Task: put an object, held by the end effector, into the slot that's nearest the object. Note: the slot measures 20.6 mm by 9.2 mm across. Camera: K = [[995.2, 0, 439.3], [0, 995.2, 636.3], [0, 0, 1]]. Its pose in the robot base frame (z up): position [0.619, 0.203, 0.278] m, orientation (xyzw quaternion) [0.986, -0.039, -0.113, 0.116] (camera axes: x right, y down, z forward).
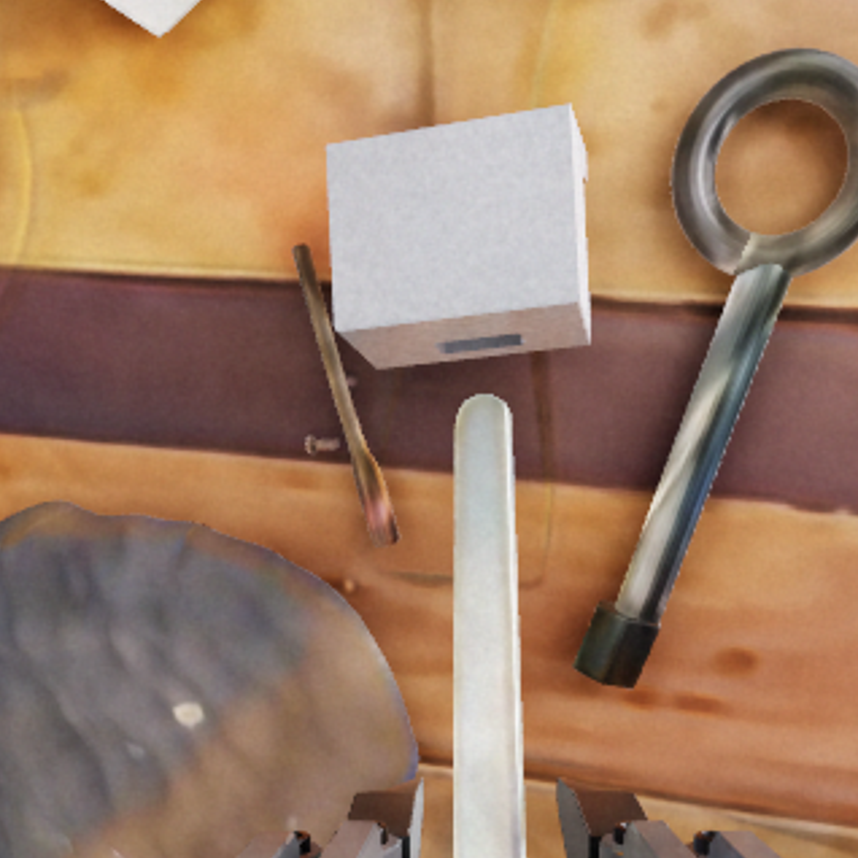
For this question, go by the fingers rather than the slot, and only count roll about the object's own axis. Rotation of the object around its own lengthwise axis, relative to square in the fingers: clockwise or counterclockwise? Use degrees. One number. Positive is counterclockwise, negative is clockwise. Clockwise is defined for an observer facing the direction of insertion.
26
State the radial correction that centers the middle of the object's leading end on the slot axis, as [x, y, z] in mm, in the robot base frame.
[0.0, 0.1, 0.3]
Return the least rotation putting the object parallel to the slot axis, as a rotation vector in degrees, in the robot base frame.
[1, 0, 2]
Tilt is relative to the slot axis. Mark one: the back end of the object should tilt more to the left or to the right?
right
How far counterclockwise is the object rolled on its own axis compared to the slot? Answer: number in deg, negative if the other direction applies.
15
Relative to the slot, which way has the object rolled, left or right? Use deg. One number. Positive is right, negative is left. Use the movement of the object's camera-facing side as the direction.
-15
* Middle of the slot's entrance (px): (479, 343)
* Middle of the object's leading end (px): (482, 395)
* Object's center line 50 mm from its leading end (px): (486, 605)
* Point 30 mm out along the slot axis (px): (485, 469)
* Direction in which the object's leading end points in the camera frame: [-0.02, -1.00, 0.02]
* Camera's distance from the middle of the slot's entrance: 24.6 cm
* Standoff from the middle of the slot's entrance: 12.2 mm
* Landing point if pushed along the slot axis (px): (480, 344)
